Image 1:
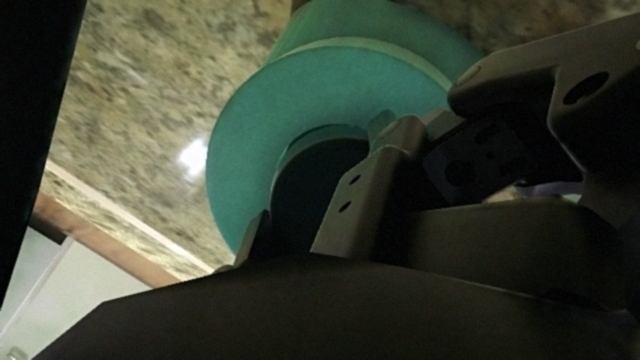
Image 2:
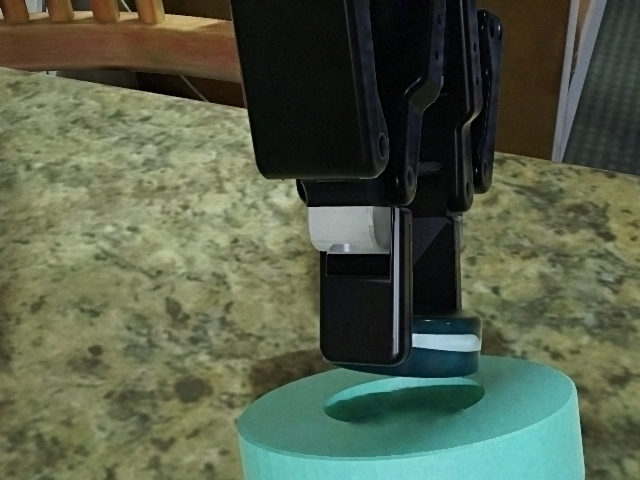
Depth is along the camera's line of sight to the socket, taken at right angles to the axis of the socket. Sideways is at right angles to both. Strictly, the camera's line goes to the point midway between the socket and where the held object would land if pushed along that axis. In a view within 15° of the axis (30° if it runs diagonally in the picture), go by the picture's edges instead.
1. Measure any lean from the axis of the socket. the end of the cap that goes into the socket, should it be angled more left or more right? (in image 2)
right
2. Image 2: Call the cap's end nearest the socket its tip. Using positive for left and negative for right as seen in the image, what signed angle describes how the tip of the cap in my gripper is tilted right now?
10.7°
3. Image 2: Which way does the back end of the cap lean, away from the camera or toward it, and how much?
Away from the camera, 5.2 degrees.
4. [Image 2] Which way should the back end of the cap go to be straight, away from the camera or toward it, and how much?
Toward the camera, 5.2 degrees.
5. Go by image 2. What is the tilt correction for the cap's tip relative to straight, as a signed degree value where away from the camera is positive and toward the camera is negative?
+5.2°
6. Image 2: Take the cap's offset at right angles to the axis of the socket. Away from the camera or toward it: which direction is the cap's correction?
Toward the camera.
